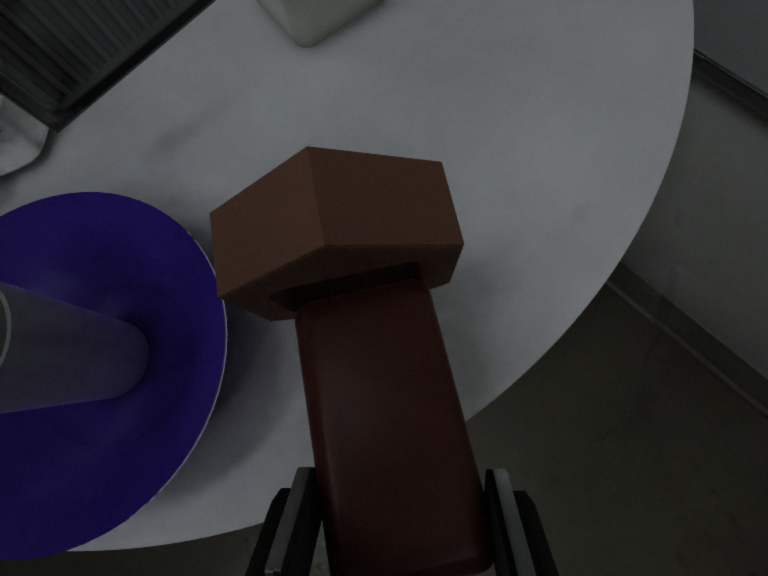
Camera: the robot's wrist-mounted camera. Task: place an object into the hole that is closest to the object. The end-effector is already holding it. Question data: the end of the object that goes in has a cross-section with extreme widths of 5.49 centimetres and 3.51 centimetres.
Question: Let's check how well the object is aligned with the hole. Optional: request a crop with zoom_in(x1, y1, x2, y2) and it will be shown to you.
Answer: zoom_in(80, 110, 520, 550)
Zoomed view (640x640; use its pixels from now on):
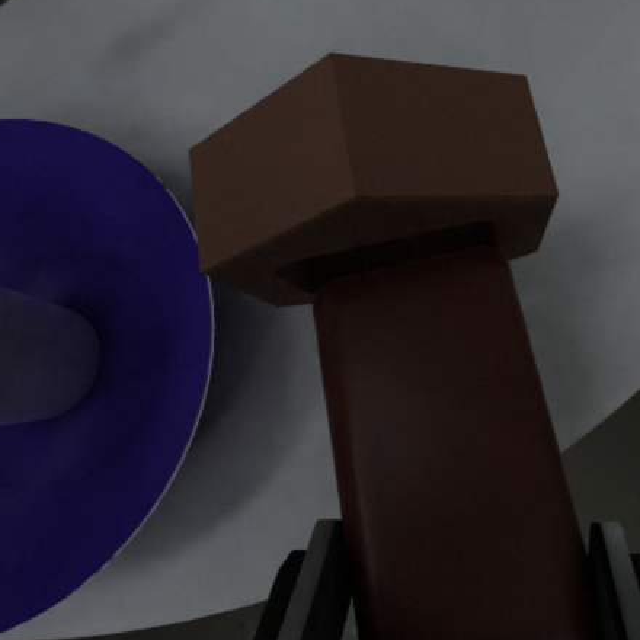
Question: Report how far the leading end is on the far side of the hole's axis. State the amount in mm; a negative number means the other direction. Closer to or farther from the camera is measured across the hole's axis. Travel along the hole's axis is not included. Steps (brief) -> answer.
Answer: Leading end at [412, 273], hole at [395, 261]
Gap along the axis ≈ 3.0 mm
Pushed straight in, it lands at [410, 263]
Its miss has a component of 5.3 px to the far side
Scale that way ≈ 0.91 px/mm
Offset = 5.3 / 0.91 = 5.8 mm
Answer: 5.8
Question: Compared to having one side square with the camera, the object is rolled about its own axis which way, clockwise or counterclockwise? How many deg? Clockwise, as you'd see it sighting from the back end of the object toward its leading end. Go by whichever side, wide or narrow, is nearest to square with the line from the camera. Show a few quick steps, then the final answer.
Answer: Across its leading end, its midline runs from [332, 291] to [492, 255]
Square to the camera, that would run from [330, 290] to [492, 257]
So it's rolled about 5° counterclockwise
Answer: 5° counterclockwise
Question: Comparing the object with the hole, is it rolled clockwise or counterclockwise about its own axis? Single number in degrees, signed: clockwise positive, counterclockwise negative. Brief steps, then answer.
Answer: Across its leading end, its midline runs from [332, 291] to [492, 255]
Matched to the hole, that would run from [331, 291] to [492, 255]
So it's rolled about 1° counterclockwise
Answer: -1
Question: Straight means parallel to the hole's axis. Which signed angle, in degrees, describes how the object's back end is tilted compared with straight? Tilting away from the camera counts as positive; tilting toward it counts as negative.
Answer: -3°
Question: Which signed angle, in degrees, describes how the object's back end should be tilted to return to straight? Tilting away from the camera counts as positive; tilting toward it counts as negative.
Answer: +3°
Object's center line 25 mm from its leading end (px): [429, 358]
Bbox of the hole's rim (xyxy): [264, 215, 502, 296]
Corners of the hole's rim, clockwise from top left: [264, 267], [502, 215], [497, 256], [312, 296]
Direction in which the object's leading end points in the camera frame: [-0.20, -0.93, 0.31]
